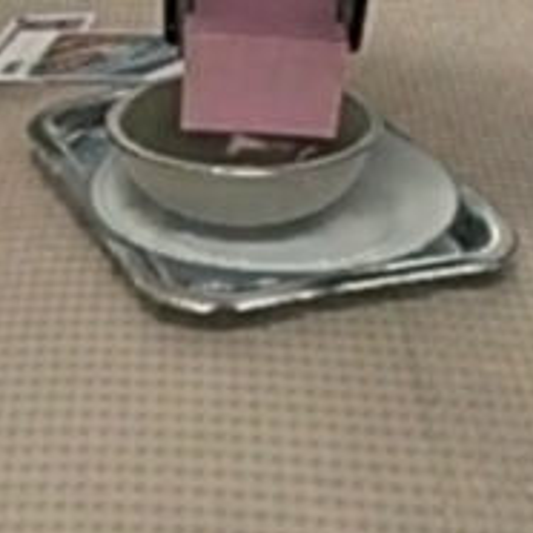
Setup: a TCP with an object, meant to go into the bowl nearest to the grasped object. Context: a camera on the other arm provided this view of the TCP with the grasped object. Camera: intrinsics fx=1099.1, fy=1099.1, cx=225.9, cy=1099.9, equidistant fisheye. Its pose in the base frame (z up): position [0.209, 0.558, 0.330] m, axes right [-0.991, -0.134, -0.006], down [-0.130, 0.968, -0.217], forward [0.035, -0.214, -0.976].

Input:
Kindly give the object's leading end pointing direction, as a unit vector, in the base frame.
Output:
[0.06, -0.01, -1.00]

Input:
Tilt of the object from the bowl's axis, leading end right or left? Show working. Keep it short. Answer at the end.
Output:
Leading end at [256, 104]
50 mm back along its center line: [263, 21]
If it were straight, that would be at [257, 20]
The difference has a component of 6.0 px right
At about 2.19 px/mm, that's 6.0 / 2.19 = 2.7 mm
Its upper end leans asin(2.7 / 50) = 3° that way, so its leading end points left
=> Left

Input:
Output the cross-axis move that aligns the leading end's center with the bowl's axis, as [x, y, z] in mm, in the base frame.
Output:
[5.9, 1.1, 0.0]

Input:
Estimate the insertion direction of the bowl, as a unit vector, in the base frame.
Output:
[0.00, 0.00, -1.00]

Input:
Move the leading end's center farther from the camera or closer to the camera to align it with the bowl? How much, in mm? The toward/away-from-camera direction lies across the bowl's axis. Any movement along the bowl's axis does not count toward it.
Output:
Hard to tell from this view: probably between 3.0 mm closer and 13.0 mm farther. I'd look again from closer, or from another side.

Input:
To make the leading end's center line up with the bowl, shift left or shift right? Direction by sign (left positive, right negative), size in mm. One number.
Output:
6.0

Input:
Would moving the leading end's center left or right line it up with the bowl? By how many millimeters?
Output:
6.0 mm left

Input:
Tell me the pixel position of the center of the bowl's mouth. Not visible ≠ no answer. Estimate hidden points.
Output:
[243, 113]

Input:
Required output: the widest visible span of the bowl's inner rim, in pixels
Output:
253

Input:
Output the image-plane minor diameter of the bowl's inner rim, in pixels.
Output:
98

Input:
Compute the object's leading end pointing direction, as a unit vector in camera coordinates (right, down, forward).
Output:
[-0.05, 0.20, 0.98]

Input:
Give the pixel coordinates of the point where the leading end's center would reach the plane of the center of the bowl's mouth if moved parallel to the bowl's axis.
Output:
[256, 113]

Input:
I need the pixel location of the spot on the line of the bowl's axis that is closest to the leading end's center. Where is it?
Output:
[243, 104]
